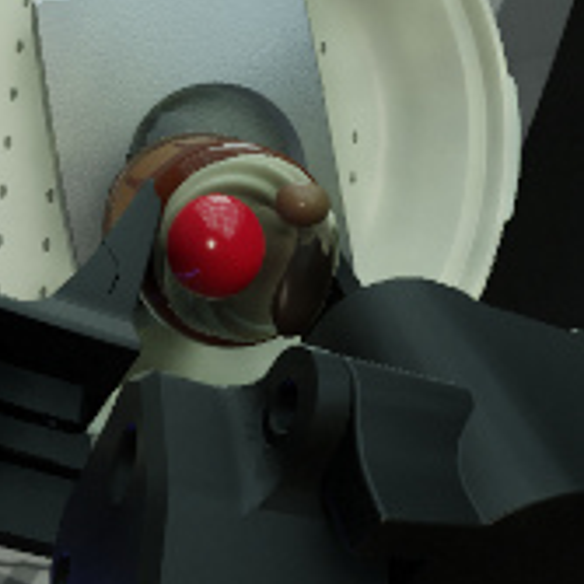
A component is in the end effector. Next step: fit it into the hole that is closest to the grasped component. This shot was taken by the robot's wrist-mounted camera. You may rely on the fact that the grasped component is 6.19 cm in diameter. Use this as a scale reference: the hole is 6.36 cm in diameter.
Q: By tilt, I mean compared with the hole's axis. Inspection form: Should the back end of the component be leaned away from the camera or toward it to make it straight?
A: The back end should be leaned 2° away from the camera.
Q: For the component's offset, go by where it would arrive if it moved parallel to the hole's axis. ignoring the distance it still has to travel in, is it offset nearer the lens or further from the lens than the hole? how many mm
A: nearer the lens, 9 mm
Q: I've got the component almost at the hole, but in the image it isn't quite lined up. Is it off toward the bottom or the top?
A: bottom
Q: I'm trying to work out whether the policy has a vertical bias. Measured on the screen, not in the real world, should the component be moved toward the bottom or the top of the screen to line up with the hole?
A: Top
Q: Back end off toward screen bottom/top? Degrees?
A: Toward screen bottom, 5°
